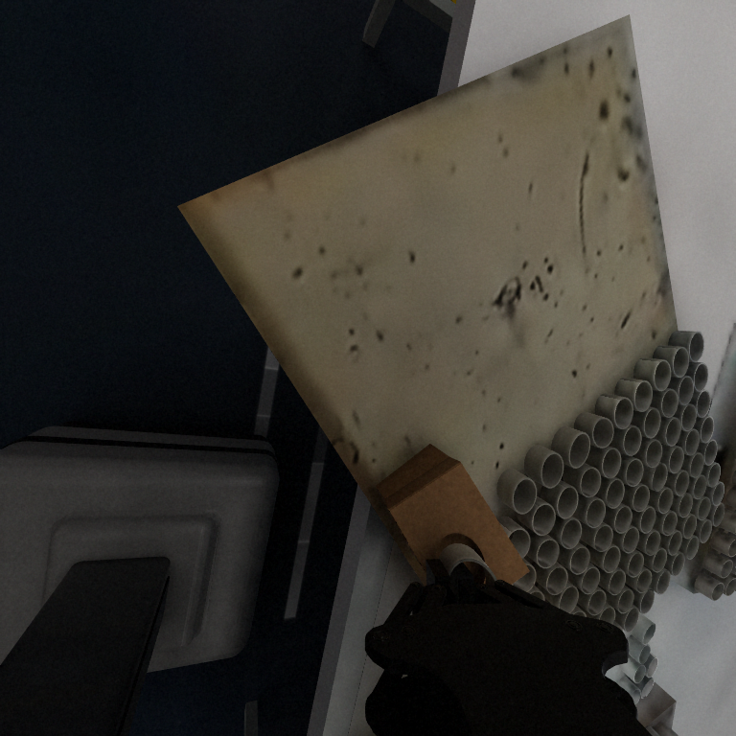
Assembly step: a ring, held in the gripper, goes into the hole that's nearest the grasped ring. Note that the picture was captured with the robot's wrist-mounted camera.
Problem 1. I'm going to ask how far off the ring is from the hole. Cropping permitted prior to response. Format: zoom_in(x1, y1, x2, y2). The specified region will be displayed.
zoom_in(390, 500, 510, 620)
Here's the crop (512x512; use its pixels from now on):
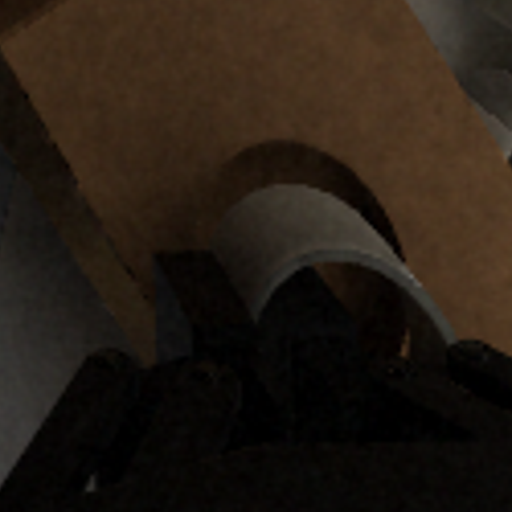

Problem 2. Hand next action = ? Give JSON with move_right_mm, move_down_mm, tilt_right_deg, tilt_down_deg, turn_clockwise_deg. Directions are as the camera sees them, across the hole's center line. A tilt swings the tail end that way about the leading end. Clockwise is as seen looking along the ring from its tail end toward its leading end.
{"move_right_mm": 2.1, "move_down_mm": -1.6, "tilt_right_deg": -1, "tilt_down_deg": -2, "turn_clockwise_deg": 0}
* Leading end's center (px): (308, 316)
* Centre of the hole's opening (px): (302, 271)
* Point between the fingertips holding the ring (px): (221, 313)
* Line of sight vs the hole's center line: 28°
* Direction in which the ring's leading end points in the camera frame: [-0.03, 0.13, 0.99]
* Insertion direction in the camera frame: [-0.02, 0.15, 0.99]
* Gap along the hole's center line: 9 mm
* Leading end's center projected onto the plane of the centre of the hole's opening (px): (288, 284)
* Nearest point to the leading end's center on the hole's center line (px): (323, 303)
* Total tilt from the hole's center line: 2°
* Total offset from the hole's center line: 3 mm
